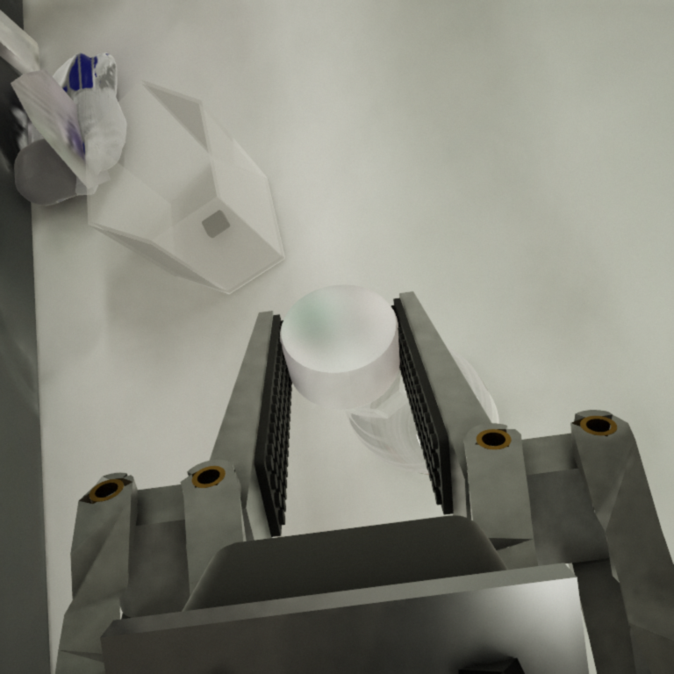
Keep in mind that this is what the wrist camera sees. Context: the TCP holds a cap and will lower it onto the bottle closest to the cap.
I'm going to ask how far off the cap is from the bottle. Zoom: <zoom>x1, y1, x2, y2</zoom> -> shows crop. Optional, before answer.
<zoom>280, 280, 500, 500</zoom>
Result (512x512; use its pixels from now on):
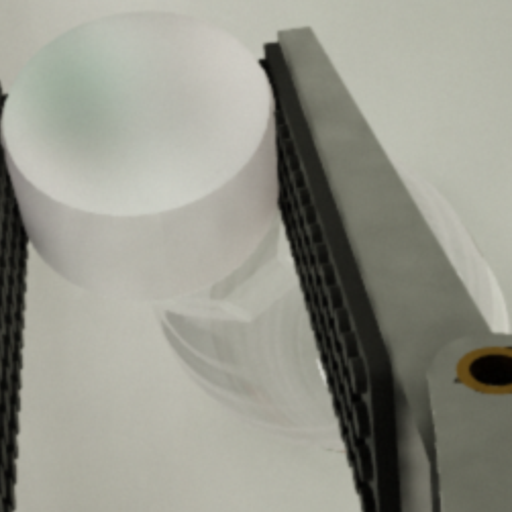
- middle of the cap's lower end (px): [150, 199]
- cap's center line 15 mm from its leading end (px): [138, 125]
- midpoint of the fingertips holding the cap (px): [141, 132]
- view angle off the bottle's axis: 17.8°
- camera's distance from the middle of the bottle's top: 19.6 cm
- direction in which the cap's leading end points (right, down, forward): [0.10, 0.64, 0.76]
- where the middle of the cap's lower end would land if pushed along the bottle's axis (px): [174, 215]
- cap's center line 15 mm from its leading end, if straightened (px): [114, 176]
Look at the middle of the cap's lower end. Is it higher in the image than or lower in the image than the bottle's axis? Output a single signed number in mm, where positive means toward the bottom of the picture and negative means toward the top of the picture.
0
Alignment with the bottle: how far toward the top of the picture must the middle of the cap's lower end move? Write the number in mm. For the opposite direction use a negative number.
0
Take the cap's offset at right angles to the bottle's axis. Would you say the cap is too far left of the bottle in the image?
Yes
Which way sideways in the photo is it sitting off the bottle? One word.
left
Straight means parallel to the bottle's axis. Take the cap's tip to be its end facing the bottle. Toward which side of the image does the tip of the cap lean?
Left
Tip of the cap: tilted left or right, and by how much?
Left by 9.4°
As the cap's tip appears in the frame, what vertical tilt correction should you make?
Tip tilted up
